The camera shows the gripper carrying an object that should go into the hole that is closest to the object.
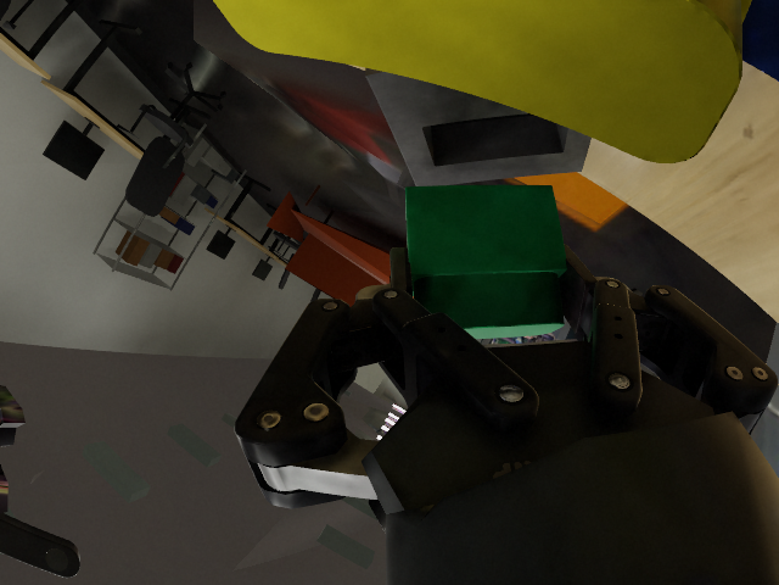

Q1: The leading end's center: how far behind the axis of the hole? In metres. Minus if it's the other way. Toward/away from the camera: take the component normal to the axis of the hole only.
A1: 0.0077
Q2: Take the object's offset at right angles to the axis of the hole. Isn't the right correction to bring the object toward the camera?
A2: Yes
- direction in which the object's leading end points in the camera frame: [-0.03, -0.96, 0.27]
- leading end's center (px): x=476, y=202
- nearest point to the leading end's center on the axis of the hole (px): x=507, y=190
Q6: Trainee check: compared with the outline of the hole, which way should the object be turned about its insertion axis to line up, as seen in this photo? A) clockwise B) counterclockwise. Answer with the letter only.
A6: B
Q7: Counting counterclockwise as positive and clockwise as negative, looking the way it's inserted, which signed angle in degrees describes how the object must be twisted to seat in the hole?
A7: 13°
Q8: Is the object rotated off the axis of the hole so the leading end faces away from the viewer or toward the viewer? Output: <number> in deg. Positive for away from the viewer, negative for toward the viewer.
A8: 1
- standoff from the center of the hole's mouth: 0.0270 m
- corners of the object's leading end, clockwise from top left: x=405, y=186, x=552, y=185, x=533, y=216, x=405, y=219
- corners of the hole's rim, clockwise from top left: x=421, y=127, x=571, y=110, x=563, y=152, x=434, y=166
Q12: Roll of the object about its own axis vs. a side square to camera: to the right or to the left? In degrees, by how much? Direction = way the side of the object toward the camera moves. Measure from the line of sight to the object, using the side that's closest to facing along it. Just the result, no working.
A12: right, 12 degrees
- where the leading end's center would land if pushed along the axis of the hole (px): x=469, y=152
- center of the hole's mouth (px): x=498, y=139
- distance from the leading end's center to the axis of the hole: 0.0163 m
